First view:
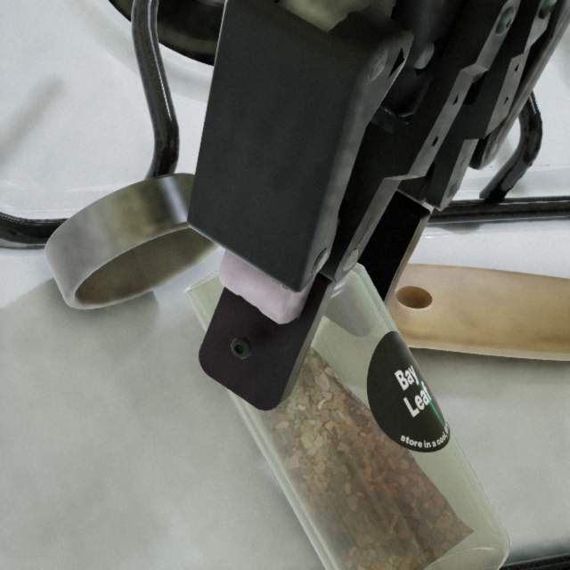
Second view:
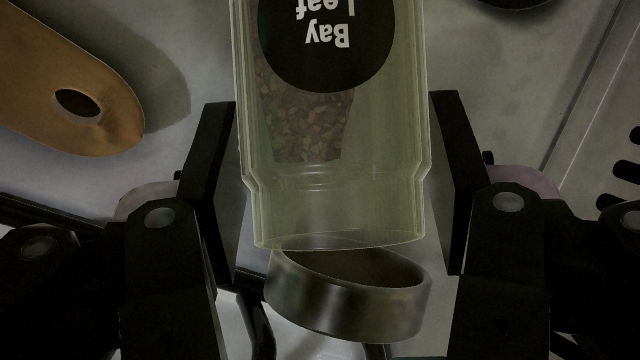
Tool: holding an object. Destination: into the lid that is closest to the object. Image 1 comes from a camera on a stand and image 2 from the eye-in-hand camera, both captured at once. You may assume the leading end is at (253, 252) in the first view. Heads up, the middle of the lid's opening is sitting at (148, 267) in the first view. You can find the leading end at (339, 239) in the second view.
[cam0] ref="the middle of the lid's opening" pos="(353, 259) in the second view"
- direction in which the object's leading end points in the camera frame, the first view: [-0.48, -0.87, -0.07]
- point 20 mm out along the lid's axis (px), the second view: (368, 187)
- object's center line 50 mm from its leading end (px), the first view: (355, 436)
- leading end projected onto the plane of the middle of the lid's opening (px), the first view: (233, 211)
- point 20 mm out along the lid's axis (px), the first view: (183, 339)
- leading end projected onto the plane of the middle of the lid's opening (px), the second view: (329, 286)

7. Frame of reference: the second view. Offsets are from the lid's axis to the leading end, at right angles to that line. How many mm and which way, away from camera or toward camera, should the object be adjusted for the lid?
26.3 mm away from the camera.

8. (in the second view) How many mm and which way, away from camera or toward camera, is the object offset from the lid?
26.3 mm toward the camera.

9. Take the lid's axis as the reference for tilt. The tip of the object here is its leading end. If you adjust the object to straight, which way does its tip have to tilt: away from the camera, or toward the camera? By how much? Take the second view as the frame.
Away from the camera, 7 degrees
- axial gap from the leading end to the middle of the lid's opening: 11.3 mm

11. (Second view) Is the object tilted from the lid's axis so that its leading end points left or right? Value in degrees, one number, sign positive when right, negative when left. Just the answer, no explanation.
16

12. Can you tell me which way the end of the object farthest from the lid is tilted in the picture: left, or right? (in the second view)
Left

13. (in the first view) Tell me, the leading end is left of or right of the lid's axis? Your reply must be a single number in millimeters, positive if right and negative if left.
24.2
